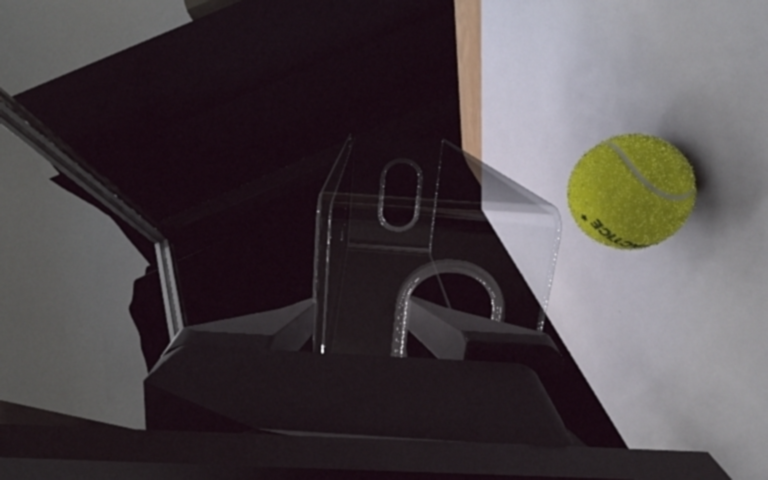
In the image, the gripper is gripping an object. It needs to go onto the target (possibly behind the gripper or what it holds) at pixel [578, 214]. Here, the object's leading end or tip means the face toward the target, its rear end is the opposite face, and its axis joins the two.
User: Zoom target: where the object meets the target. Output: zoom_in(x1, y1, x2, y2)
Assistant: zoom_in(300, 30, 750, 480)
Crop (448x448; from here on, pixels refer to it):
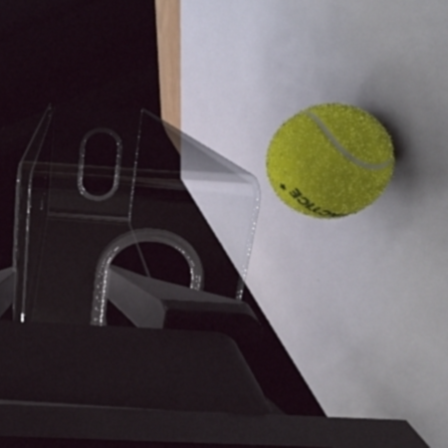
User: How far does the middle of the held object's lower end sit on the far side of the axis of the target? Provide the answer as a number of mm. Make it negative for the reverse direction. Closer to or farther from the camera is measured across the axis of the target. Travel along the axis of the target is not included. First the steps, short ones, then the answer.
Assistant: Leading end at (164, 212), target at (276, 183)
Gap along the axis ≈ 67.0 mm
Pushed straight on, it lands at (269, 165)
Its miss has a component of 1.4 px to the near side
Scale that way ≈ 0.72 px/mm
Offset = 1.4 / 0.72 = 1.9 mm
=> -1.9
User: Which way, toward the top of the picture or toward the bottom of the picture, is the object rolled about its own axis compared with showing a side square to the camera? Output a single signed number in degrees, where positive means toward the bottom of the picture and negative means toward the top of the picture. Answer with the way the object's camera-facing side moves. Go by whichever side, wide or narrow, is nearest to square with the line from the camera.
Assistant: 16
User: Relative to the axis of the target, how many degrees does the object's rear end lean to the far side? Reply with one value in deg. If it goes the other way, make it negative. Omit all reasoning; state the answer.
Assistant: -4
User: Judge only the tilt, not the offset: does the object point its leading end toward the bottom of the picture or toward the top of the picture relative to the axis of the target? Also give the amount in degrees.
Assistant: Down, 28°
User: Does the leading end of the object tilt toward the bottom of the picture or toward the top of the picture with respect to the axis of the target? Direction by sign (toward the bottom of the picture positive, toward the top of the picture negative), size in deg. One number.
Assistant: 28
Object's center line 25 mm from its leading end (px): (120, 209)
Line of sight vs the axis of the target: 67°
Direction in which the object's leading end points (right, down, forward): [1.00, 0.07, 0.05]
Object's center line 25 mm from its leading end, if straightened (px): (124, 229)
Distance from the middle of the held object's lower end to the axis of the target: 11.4 mm
